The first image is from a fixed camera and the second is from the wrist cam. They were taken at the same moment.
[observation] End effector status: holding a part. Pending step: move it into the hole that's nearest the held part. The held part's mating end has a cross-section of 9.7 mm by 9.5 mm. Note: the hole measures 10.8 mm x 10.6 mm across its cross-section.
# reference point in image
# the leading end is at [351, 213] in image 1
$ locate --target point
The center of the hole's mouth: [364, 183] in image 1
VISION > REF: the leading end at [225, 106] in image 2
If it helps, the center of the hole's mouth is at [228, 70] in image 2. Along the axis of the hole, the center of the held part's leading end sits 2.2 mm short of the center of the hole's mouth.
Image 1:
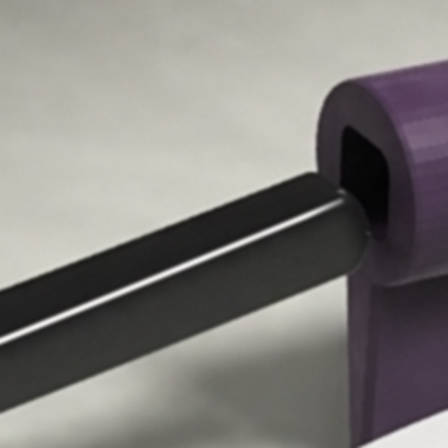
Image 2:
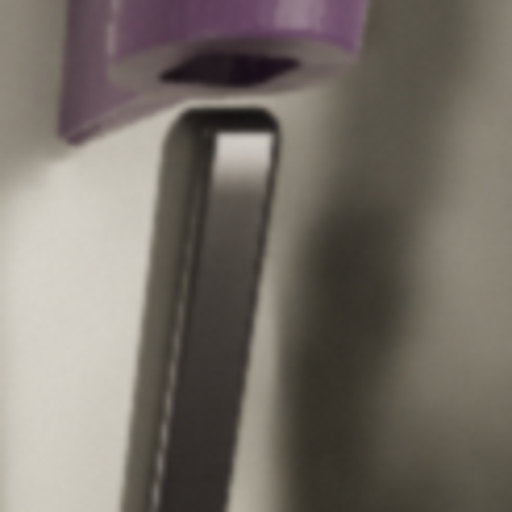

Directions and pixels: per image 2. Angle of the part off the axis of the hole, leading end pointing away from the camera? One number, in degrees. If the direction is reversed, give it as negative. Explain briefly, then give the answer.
If it were straight, the part would be seen about 79° from end-on
It's seen about 87° from end-on
Its rear end leans 87 - 79 = 8° away from the camera, so its leading end points toward the camera
Answer: -8

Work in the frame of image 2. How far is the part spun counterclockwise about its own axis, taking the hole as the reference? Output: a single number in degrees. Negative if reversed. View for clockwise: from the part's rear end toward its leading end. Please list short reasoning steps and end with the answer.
Across its leading end, its midline runs from [181, 105] to [269, 106]
Matched to the hole, that would run from [182, 105] to [268, 106]
So it's rolled about 2° counterclockwise
Answer: 2

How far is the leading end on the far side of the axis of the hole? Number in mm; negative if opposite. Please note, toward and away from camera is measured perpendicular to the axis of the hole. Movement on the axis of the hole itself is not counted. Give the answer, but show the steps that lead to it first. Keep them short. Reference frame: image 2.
Image 2: leading end at [225, 106], hole at [228, 70]
Image 1: leading end at [351, 213], hole at [364, 183]
Let g be the gap along the axis, d the offset away from image 2's camera, and s the offset to the right in image 2
s ≈ 0.2 mm
In image 2 it looks 2.7 mm out along the axis: 0.98 g + 0.21 d = 2.7
In image 1 it looks 2.8 mm across the axis (down is positive): 1.0 d + 0.01 s = 2.8
Solving: g = 2.2 mm, d = 2.8 mm
Answer: 2.8
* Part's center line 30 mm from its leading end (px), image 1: [99, 311]
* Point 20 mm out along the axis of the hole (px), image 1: [192, 220]
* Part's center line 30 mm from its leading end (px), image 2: [180, 439]
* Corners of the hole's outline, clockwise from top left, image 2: [149, 80], [206, 50], [313, 60], [248, 89]
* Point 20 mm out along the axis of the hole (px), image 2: [197, 312]
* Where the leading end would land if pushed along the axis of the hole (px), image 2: [229, 78]
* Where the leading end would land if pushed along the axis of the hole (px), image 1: [370, 209]
